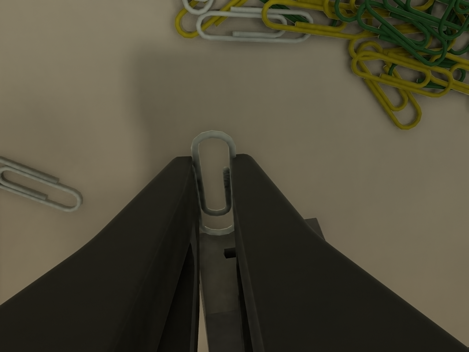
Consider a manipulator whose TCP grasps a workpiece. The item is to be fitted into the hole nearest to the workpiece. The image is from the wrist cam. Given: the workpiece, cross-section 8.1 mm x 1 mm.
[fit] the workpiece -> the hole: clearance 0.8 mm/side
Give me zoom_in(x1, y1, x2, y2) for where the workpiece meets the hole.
zoom_in(140, 130, 350, 340)
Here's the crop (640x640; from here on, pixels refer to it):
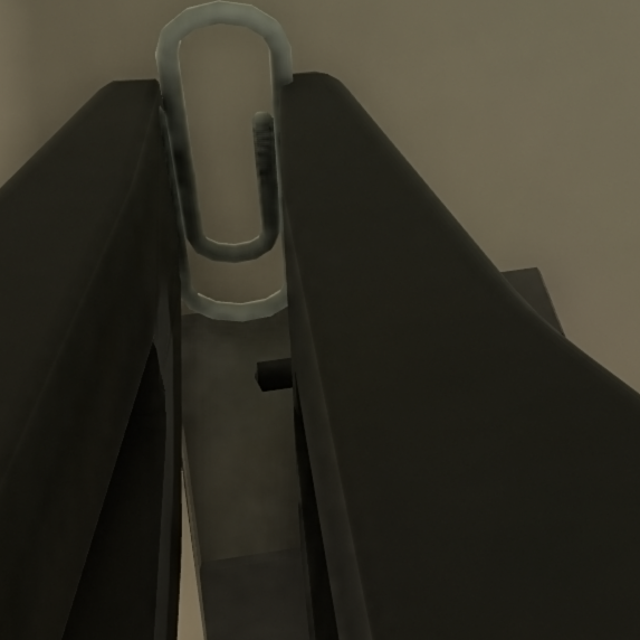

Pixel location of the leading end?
(242, 317)

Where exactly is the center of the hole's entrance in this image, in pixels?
(324, 367)

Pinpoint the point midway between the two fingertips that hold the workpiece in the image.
(227, 167)

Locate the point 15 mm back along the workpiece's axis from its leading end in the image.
(226, 178)

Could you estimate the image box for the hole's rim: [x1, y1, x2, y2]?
[254, 345, 394, 390]

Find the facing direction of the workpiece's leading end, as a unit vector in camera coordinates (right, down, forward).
[0.04, 0.62, 0.79]

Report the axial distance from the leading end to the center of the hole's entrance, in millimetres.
6

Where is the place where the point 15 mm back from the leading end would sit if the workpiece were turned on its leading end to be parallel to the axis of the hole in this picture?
(231, 146)

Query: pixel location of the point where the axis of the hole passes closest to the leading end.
(324, 308)

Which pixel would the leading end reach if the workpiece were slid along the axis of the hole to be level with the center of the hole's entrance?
(245, 376)

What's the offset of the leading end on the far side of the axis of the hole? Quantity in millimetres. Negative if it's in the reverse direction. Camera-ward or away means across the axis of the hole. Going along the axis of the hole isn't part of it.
0

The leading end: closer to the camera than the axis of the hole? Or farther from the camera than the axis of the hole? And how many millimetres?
0 mm

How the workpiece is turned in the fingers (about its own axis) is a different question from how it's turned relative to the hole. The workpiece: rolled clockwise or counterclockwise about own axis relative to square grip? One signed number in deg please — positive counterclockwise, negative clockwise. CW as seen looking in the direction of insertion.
0

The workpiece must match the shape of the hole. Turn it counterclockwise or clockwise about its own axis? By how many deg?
7° counterclockwise

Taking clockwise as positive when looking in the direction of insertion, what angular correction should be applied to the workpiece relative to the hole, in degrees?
-7°

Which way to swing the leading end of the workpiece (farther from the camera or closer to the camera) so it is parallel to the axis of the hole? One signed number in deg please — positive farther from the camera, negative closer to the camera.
-9

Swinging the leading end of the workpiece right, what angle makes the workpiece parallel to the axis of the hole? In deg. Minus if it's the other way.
-1

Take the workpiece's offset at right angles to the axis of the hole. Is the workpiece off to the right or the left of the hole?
It's off to the left.

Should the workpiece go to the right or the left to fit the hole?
It should go to the right.
